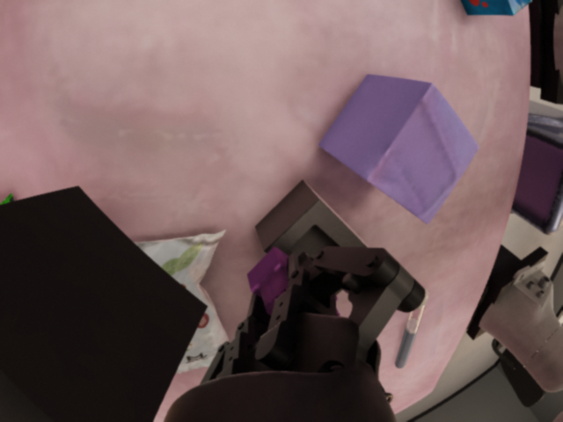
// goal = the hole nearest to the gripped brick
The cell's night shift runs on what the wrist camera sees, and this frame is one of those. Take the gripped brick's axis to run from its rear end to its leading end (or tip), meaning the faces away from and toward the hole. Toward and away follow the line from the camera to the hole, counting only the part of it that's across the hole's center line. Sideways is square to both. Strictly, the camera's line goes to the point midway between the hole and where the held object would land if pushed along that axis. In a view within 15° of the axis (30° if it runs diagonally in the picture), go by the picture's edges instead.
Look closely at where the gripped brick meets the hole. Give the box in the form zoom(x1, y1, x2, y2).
zoom(150, 130, 380, 360)
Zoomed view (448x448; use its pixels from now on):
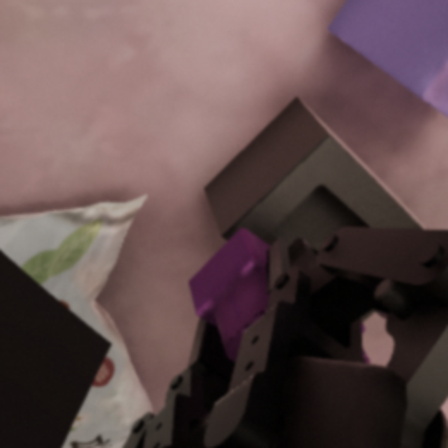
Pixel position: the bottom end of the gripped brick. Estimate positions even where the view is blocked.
[273, 293]
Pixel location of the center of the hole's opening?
[340, 252]
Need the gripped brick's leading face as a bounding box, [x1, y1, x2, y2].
[186, 225, 350, 348]
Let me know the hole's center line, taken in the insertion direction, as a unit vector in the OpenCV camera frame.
[-0.26, -0.46, 0.85]
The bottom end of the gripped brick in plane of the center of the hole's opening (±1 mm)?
no
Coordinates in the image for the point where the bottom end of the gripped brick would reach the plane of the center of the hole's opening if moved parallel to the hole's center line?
[269, 283]
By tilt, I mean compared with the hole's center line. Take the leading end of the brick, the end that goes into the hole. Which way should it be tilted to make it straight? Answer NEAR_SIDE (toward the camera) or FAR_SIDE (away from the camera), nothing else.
NEAR_SIDE
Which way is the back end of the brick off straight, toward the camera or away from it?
Toward the camera, by 3°.
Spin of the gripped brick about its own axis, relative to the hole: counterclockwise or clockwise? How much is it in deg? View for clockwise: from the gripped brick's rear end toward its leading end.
counterclockwise, 2°
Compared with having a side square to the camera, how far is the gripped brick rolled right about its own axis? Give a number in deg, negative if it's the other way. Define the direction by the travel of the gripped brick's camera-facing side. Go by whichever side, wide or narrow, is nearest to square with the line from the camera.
-27
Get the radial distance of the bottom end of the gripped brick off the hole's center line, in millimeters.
30.5 mm
